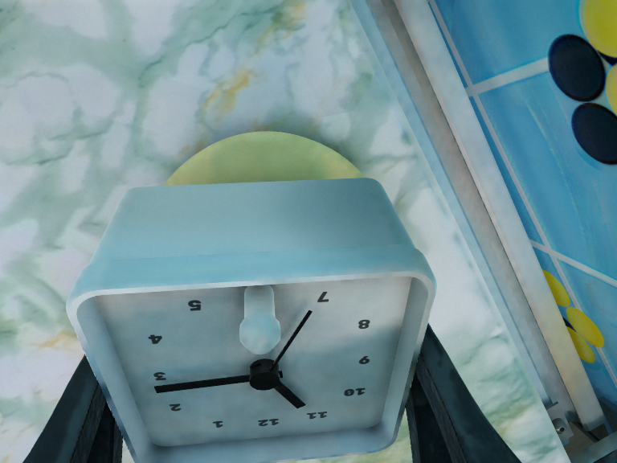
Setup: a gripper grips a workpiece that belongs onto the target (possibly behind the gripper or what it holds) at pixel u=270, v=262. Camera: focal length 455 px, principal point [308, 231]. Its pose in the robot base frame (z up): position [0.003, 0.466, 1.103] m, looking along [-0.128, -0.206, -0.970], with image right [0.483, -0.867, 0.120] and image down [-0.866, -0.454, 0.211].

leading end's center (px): [261, 277]
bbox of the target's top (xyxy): [142, 135, 392, 375]
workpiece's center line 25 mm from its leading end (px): [263, 336]
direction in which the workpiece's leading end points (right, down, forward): [-0.11, -0.61, 0.79]
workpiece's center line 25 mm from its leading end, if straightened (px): [262, 305]
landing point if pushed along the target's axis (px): [259, 255]

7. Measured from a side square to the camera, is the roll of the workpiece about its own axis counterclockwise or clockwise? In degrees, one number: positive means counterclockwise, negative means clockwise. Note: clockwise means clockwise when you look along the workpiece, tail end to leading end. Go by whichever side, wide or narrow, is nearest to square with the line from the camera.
1

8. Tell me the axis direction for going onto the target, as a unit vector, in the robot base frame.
[0.00, 0.00, -1.00]

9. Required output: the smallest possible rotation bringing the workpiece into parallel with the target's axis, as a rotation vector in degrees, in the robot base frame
[-12, 22, 0]

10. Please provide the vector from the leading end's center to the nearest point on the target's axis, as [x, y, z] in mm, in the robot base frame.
[-0.7, -5.4, 0.0]

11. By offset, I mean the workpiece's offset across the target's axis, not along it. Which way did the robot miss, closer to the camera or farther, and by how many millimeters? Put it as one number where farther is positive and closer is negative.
-3.6 mm

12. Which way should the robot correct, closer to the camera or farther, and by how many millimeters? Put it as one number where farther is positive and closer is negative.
+3.6 mm

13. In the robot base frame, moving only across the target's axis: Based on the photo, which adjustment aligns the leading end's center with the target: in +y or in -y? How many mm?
-y, 5.4 mm

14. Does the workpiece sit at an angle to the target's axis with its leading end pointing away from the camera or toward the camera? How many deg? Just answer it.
toward, 25 deg

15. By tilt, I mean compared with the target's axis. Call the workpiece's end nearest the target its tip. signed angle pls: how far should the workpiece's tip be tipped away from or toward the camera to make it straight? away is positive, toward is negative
+25°

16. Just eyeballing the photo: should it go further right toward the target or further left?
It should go further right.

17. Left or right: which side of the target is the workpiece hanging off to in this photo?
left
